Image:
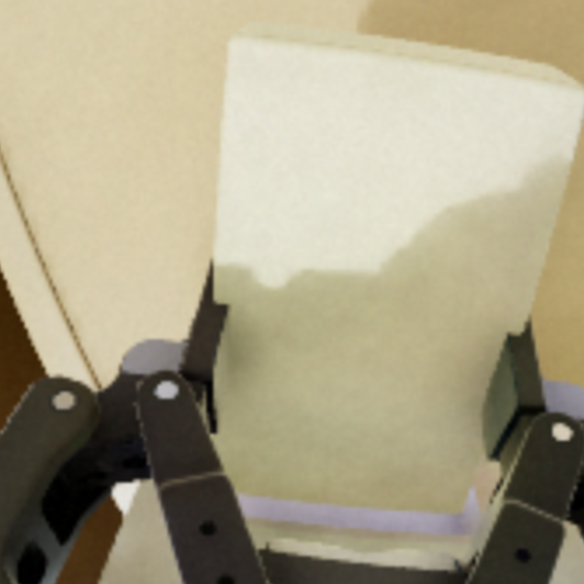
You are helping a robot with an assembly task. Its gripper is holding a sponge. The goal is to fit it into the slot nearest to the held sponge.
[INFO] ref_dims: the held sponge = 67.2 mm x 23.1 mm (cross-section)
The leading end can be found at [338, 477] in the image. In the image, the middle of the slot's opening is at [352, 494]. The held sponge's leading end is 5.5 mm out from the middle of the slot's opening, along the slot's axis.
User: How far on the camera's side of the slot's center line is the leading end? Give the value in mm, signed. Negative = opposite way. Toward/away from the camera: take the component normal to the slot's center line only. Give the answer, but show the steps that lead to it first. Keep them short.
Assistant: Leading end at [338, 477], slot at [352, 494]
Gap along the axis ≈ 5.5 mm
Pushed straight in, it lands at [336, 492]
Its miss has a component of 0.9 px closer to the camera
Scale that way ≈ 2.25 px/mm
Offset = 0.9 / 2.25 = 0.4 mm
So: 0.4

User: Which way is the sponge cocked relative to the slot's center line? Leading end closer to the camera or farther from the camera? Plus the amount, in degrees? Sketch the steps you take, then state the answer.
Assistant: If it were straight, the sponge would be seen about 51° from end-on
It's seen about 44° from end-on
Its tail end leans 51 - 44 = 7° closer to the camera, so its leading end points farther from the camera
So: 7° farther

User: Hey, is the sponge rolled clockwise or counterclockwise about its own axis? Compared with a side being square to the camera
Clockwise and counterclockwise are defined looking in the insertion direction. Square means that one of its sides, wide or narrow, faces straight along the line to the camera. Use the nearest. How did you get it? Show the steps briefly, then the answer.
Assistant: Across its leading end, its midline runs from [217, 462] to [457, 486]
Square to the camera, that would run from [220, 454] to [458, 495]
So it's rolled about 6° counterclockwise
So: Counterclockwise

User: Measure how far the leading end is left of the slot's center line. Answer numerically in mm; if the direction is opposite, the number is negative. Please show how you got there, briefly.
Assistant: Leading end at [338, 477], slot at [352, 494]
Gap along the axis ≈ 5.5 mm
Pushed straight in, it lands at [336, 492]
Its miss has a component of 16.0 px left
Scale that way ≈ 3.59 px/mm
Offset = 16.0 / 3.59 = 4.5 mm
So: 4.5

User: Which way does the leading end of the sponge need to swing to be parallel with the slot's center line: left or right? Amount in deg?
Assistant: 1° right

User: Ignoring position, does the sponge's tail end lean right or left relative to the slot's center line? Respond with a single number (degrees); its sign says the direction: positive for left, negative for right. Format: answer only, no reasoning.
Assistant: -1
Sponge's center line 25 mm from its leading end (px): [350, 410]
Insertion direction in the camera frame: [-0.14, 0.95, 0.29]
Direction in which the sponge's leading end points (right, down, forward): [-0.14, 0.90, 0.41]
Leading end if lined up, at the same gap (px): [355, 479]
